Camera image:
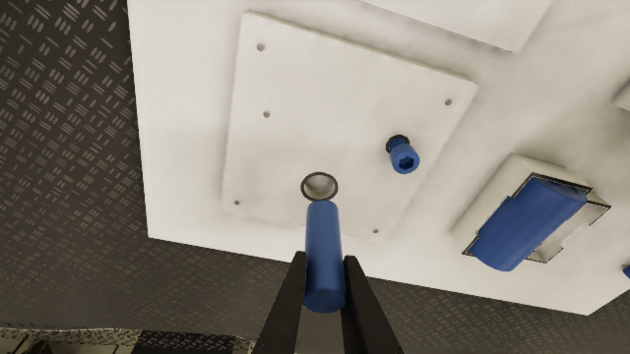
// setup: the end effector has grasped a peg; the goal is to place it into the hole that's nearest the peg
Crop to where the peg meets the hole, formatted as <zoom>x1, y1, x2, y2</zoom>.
<zoom>250, 154, 450, 354</zoom>
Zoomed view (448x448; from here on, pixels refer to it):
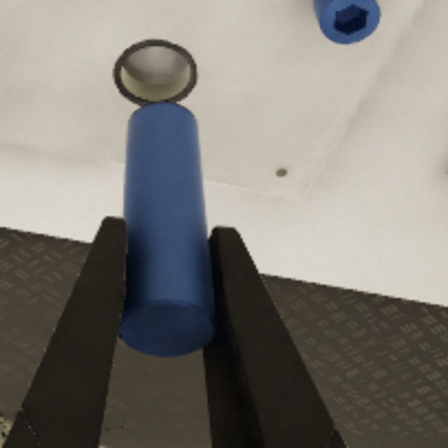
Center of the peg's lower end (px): (162, 127)
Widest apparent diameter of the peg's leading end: 71 px
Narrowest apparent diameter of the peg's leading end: 53 px
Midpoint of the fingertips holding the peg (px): (160, 234)
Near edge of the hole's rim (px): (154, 46)
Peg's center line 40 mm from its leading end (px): (165, 284)
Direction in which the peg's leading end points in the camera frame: [0.01, -0.57, 0.82]
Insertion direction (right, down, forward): [0.00, -0.57, 0.82]
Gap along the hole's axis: 24.3 mm
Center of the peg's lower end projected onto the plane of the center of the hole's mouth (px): (160, 63)
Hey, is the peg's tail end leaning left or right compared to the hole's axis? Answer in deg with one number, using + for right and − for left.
0
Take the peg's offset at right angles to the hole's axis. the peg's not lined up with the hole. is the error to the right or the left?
to the right
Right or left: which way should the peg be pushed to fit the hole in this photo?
It should be pushed to the left.
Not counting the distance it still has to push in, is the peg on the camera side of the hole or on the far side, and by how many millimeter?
On the camera side, 3.7 mm.
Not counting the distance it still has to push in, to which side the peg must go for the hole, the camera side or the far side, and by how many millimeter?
To the far side, 3.7 mm.
